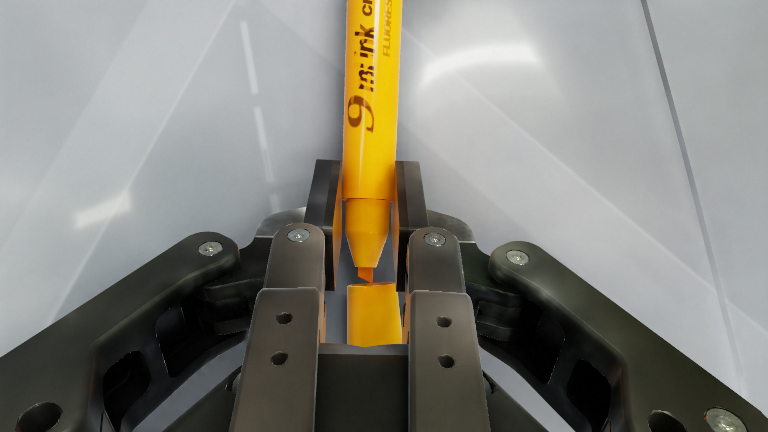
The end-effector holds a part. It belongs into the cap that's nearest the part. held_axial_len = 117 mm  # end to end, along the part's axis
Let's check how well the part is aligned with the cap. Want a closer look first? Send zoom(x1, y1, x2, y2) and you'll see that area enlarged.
zoom(320, 180, 460, 320)
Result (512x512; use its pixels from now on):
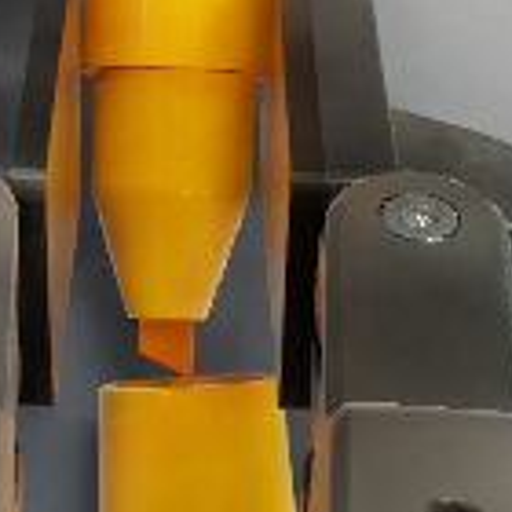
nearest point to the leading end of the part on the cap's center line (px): (189, 373)

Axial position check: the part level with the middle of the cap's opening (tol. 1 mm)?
yes
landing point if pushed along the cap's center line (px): (171, 384)

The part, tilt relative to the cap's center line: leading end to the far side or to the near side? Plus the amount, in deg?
far side, 2°
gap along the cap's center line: 1 mm
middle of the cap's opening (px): (190, 381)
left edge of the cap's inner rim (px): (112, 386)

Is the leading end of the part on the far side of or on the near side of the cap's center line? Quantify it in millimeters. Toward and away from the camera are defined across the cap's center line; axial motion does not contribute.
Unclear from this view: probably between 8 mm to the near side and 14 mm to the far side. I'd look again from closer, or from another side.
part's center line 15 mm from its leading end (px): (177, 203)

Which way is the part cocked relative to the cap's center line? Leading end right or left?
left

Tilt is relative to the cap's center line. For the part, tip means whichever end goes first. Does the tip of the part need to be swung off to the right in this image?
Yes.
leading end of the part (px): (171, 376)
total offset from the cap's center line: 3 mm
